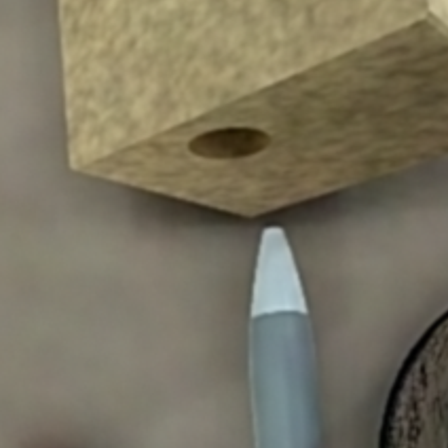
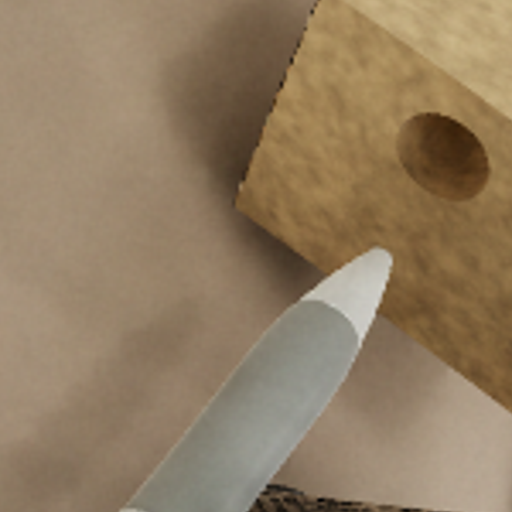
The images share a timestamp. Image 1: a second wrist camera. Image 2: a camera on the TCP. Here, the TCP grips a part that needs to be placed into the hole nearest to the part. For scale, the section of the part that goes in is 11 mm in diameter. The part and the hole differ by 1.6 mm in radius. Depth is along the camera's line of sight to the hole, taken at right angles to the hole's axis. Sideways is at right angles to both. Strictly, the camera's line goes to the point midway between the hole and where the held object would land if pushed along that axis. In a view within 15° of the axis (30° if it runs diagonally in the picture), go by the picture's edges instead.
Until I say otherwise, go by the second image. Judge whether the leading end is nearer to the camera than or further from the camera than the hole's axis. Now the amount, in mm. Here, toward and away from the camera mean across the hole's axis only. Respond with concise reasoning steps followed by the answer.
The second image: leading end at (381, 257), hole at (442, 157)
The first image: leading end at (273, 230), hole at (229, 144)
Let g be the gap along the axis, d the offset away from the second image's camera, and s the offset to the right in the second image
s ≈ 2.2 mm
In the second image it looks 15.2 mm out along the axis: 0.69 g + 0.72 d - 0.01 s = 15.2
In the first image it looks 15.1 mm out along the axis: 0.93 g + 0.3 d - 0.2 s = 15.1
Solving: g = 14.3 mm, d = 7.4 mm
Final answer: 7.4 mm further
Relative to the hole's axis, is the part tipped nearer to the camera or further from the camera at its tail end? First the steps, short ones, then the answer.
If it were straight, the part would be seen about 51° from end-on
It's seen about 46° from end-on
Its tail end leans 51 - 46 = 5° nearer to the camera, so its leading end points further from the camera
Final answer: nearer
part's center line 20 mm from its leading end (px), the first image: (280, 343)
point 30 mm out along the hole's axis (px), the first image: (247, 318)
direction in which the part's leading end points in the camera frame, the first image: [-0.06, -0.97, 0.22]
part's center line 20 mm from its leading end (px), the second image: (306, 352)
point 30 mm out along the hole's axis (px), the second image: (327, 296)
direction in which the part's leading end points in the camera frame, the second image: [0.46, -0.67, 0.59]
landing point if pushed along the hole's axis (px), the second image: (430, 196)
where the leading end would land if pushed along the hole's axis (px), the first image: (264, 151)
